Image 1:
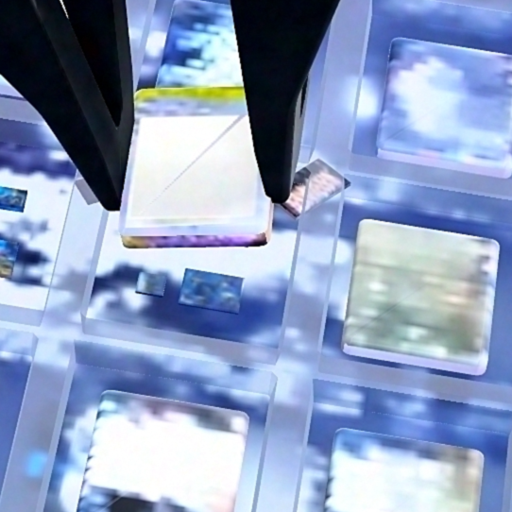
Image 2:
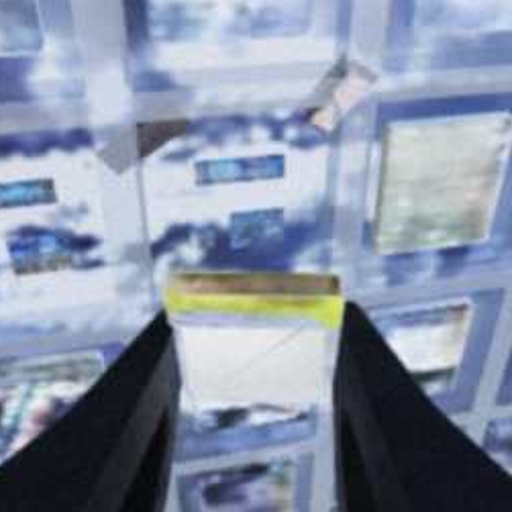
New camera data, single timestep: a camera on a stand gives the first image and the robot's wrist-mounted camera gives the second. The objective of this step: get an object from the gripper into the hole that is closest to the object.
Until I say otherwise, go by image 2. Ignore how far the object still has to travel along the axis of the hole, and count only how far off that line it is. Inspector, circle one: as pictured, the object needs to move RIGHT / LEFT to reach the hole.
Right
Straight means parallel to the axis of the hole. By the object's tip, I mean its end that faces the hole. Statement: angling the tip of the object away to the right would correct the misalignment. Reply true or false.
false
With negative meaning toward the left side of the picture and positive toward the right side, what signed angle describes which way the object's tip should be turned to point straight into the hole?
-14°
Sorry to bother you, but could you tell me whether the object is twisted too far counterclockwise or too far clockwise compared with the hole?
Counterclockwise
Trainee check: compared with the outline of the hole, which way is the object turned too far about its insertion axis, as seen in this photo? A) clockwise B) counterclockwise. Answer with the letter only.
B
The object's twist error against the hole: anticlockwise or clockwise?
The twist error is anticlockwise.
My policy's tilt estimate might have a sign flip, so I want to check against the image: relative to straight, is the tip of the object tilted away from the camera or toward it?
The tip is tilted toward the camera.
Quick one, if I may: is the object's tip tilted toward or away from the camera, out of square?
Toward
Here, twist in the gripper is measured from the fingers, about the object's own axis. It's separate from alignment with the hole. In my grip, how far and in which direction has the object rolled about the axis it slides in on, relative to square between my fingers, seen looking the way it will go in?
3° counterclockwise
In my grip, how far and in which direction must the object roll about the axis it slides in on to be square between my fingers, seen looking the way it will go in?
3° clockwise
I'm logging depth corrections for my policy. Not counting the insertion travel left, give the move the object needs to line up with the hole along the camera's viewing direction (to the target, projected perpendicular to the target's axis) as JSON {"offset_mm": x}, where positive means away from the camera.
{"offset_mm": -5}
